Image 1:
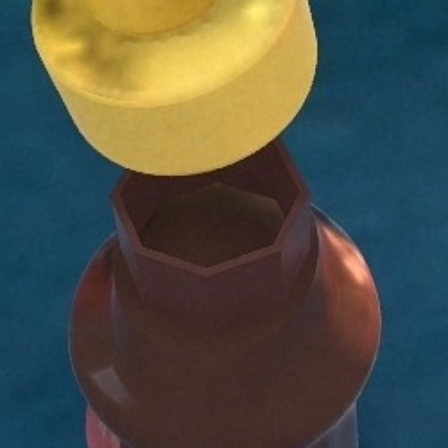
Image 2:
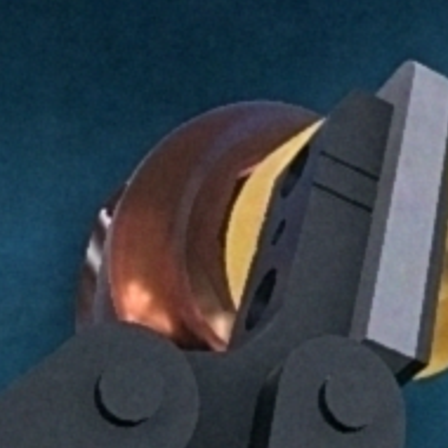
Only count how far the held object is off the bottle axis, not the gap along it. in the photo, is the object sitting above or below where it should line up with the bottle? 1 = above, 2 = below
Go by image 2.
2
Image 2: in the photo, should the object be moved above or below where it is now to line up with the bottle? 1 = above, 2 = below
1
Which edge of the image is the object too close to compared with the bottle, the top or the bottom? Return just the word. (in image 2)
bottom
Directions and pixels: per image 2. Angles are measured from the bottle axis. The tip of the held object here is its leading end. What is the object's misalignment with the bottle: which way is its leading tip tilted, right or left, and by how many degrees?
Left, 8.5 degrees
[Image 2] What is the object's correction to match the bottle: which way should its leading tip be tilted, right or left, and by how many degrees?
Right, 8.5 degrees
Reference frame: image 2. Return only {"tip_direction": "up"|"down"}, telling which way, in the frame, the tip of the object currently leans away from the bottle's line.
{"tip_direction": "down"}
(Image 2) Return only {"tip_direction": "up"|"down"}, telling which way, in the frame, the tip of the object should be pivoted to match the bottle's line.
{"tip_direction": "up"}
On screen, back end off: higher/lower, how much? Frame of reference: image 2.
Higher, 4.4°
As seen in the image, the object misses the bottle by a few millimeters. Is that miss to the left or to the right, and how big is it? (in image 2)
To the right, 2 mm
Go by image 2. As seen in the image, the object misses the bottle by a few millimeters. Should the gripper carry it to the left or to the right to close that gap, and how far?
To the left, 2 mm
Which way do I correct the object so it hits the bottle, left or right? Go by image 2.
left
